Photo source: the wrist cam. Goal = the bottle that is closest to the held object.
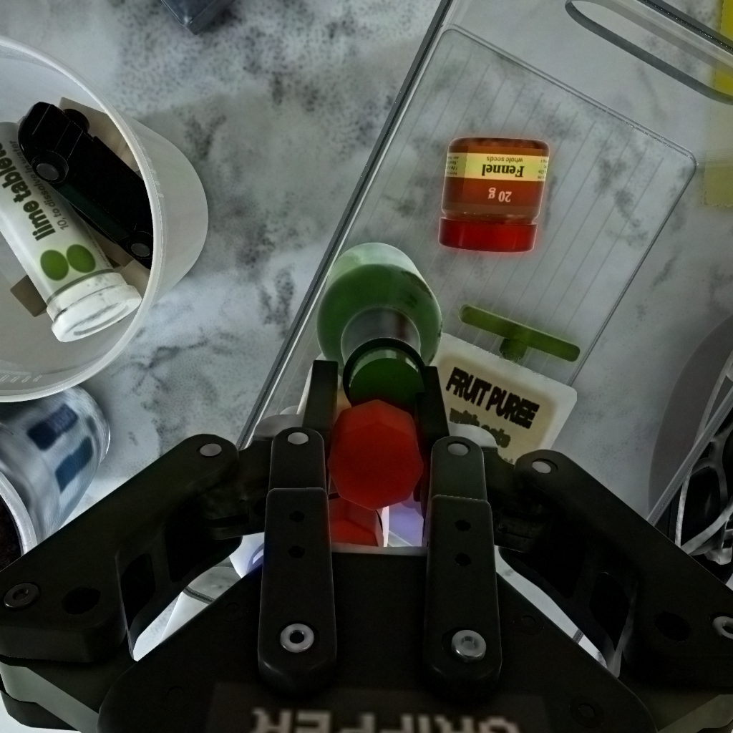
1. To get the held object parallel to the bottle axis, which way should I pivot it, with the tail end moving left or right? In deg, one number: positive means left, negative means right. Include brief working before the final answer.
Leading end at (374, 443)
10 mm back along its center line: (375, 459)
If it were straight, that would be at (374, 458)
The difference has a component of 0.1 px right
At about 4.04 px/mm, that's 0.1 / 4.04 = 0.0 mm
Its tail end leans asin(0.0 / 10) = 0° that way
So: 0
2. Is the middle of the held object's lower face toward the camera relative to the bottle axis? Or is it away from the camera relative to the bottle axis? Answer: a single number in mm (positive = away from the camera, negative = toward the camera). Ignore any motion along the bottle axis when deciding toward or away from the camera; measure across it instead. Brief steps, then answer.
Leading end at (374, 443), bottle at (387, 394)
Gap along the axis ≈ 5.3 mm
Pushed straight on, it lands at (373, 436)
Its miss has a component of 40.5 px away from the camera
Scale that way ≈ 3.55 px/mm
Offset = 40.5 / 3.55 = 11.4 mm
So: 11.4
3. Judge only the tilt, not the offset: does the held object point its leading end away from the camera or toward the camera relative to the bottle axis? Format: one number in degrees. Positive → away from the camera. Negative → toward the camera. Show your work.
If it were straight, the held object would be seen about 21° from end-on
It's seen about 24° from end-on
Its tail end leans 24 - 21 = 3° away from the camera, so its leading end points toward the camera
So: -3
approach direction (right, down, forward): [-0.01, -0.26, 0.97]
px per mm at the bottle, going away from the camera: 3.6
